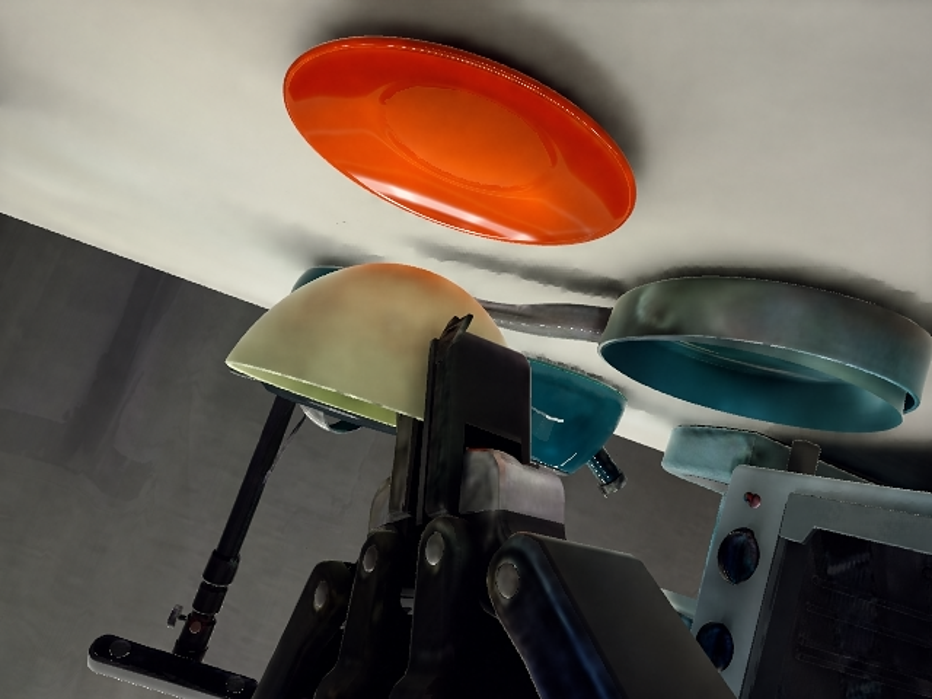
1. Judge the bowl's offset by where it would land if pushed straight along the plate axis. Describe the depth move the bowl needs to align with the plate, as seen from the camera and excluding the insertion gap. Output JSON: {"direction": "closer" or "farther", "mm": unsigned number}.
{"direction": "closer", "mm": 5}
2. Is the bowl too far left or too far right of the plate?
right
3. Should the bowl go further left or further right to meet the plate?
left
